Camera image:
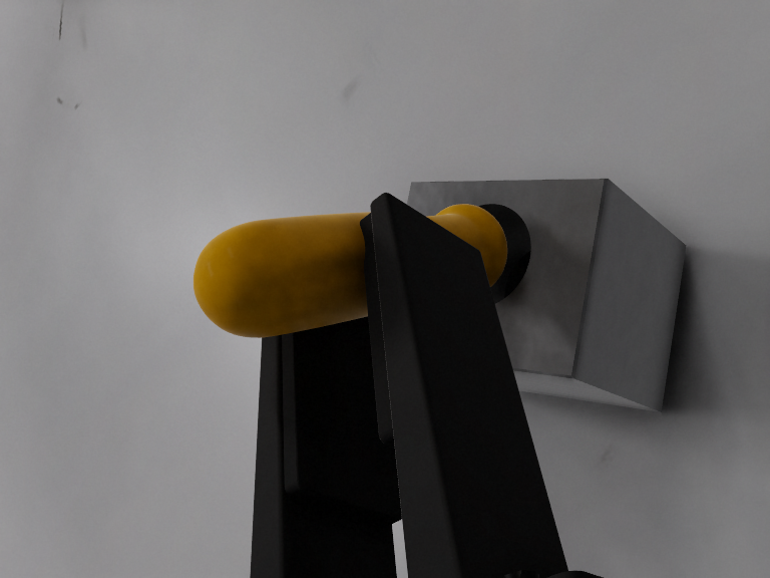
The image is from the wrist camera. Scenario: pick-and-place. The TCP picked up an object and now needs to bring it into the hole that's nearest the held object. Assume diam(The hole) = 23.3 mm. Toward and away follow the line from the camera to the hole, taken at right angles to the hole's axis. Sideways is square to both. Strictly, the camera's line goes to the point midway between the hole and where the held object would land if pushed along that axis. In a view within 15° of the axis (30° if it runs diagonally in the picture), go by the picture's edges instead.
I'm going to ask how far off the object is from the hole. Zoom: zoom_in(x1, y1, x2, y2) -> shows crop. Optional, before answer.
zoom_in(220, 0, 610, 390)
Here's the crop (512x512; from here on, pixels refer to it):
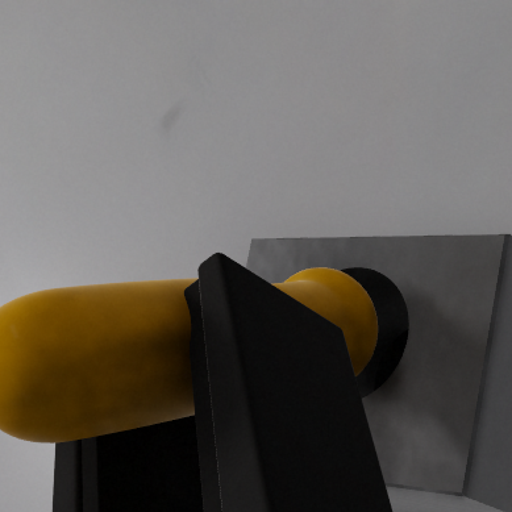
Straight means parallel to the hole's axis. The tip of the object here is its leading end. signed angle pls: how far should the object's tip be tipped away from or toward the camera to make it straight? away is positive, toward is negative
-12.6°
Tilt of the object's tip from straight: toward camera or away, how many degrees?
Away, 12.6°
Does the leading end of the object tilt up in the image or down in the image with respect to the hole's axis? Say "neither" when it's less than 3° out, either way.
Up
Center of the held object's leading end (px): (327, 327)
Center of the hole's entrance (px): (344, 335)
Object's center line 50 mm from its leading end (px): (139, 354)
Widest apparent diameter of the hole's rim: 142 px
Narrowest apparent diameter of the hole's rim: 116 px
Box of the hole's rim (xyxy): [285, 267, 408, 404]
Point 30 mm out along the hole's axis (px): (240, 278)
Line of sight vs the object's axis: 28.1°
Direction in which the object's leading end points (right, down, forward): [0.55, -0.10, 0.83]
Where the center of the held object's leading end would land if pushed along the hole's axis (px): (343, 336)
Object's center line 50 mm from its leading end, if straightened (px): (124, 218)
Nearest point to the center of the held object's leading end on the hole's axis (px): (328, 326)
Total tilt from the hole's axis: 20.4°
